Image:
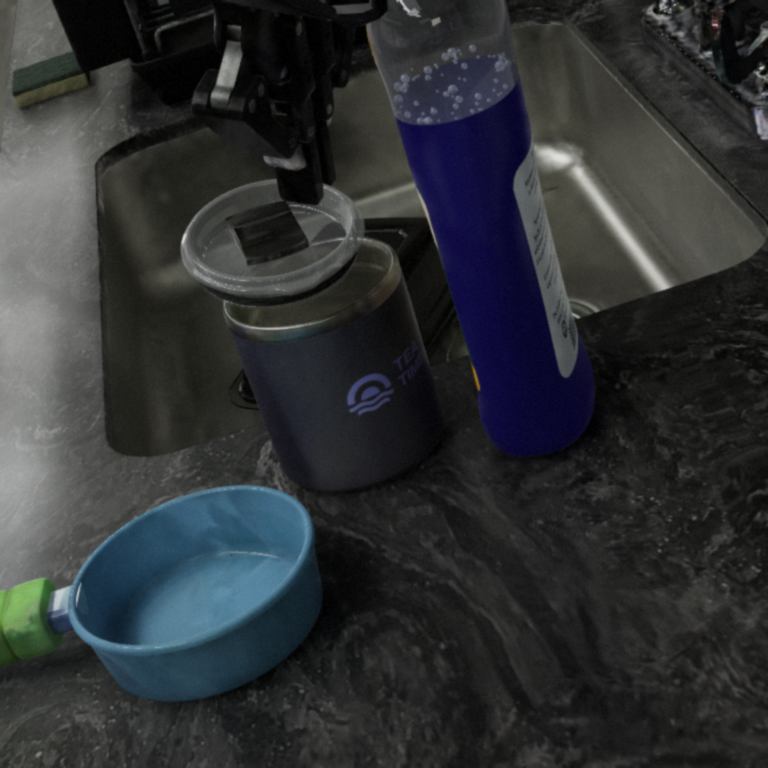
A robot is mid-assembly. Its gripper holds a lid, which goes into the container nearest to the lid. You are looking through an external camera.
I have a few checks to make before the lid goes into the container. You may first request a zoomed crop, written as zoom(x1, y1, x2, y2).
zoom(160, 40, 540, 420)
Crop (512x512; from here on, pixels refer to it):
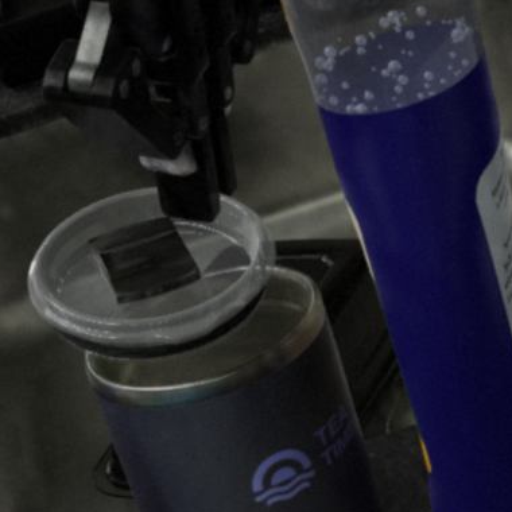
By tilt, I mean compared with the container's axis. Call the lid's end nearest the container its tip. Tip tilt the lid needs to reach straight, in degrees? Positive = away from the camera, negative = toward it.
-12°
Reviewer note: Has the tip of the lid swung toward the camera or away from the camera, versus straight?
The tip has swung 12° away from the camera.
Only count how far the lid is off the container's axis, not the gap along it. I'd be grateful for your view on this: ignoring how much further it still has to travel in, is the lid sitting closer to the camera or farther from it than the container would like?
closer
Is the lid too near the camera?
Yes
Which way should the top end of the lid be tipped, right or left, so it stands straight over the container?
It should be tipped left.
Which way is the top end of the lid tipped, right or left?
It's tipped right.
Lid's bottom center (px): [157, 295]
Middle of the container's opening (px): [200, 324]
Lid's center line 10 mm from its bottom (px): [153, 273]
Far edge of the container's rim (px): [184, 280]
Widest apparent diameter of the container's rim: 230 px
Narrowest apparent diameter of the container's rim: 97 px
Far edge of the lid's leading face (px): [140, 236]
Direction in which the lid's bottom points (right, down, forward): [0.12, 0.75, 0.65]
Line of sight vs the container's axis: 65°
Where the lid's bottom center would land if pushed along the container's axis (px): [172, 337]
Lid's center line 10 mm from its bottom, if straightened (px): [149, 271]
